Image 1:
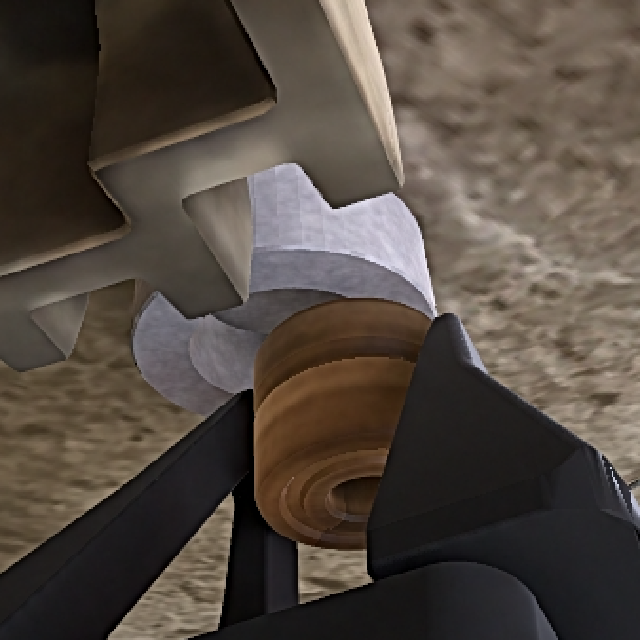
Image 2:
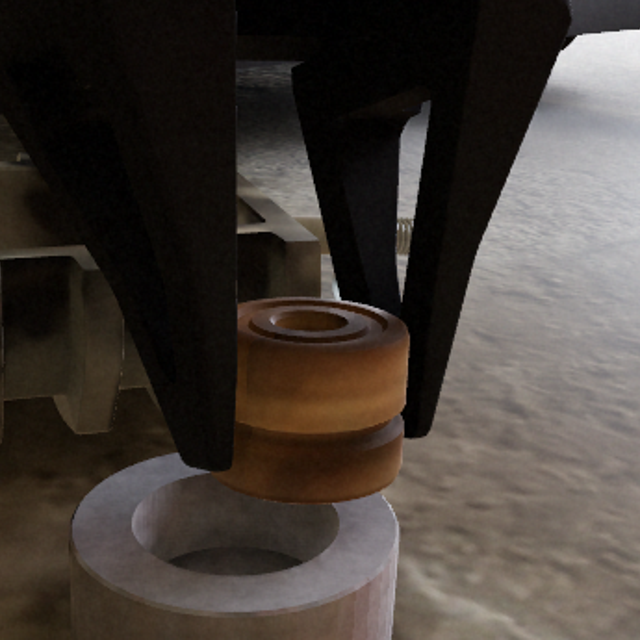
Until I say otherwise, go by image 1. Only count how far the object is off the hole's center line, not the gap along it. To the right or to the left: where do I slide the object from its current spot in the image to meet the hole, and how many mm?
To the left, 11 mm
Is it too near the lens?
Yes
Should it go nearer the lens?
No
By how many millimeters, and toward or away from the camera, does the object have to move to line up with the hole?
5 mm away from the camera.
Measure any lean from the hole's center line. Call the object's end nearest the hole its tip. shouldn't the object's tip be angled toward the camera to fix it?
yes
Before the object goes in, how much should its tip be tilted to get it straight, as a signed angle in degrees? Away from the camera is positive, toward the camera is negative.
-5°
